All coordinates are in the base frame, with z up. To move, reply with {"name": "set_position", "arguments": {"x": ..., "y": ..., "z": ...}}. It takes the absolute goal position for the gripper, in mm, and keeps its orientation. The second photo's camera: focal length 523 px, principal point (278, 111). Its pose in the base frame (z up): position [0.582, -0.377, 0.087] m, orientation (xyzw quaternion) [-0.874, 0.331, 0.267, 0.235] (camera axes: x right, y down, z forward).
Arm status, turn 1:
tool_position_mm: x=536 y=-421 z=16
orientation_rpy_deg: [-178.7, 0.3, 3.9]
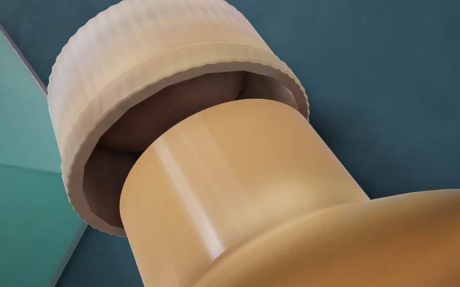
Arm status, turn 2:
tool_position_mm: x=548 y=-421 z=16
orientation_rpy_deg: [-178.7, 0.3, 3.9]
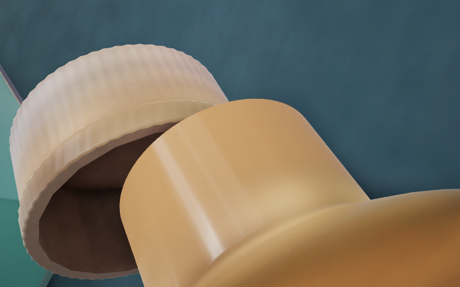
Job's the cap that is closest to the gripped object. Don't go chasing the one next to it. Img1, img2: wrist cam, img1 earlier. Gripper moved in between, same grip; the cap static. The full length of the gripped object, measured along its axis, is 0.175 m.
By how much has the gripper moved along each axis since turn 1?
x=12 y=0 z=0
